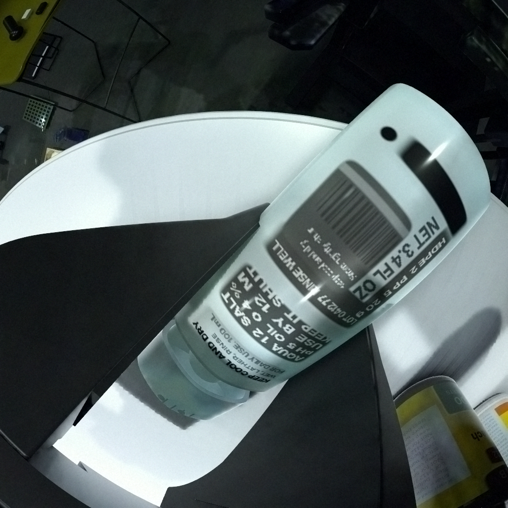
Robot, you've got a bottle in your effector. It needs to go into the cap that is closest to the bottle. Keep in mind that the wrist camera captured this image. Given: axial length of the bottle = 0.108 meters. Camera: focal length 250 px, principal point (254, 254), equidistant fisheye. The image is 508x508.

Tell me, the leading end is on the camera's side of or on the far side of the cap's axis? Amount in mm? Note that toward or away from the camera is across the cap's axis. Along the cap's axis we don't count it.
2.4 mm to the camera's side

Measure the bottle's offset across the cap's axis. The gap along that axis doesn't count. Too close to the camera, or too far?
Too close.

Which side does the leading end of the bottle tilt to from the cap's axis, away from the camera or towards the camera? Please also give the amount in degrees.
6° away

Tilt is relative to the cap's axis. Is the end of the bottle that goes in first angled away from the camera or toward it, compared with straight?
away

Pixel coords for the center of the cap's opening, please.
(208, 362)

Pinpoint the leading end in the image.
(208, 361)

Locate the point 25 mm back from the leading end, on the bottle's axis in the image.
(250, 329)

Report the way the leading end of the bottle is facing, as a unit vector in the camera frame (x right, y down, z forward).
[-0.65, 0.66, 0.37]

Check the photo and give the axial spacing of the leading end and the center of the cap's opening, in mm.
2.2

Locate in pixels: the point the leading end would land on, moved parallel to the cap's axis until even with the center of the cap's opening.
(205, 364)

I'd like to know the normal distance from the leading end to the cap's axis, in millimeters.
2.5

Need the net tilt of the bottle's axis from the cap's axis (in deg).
6
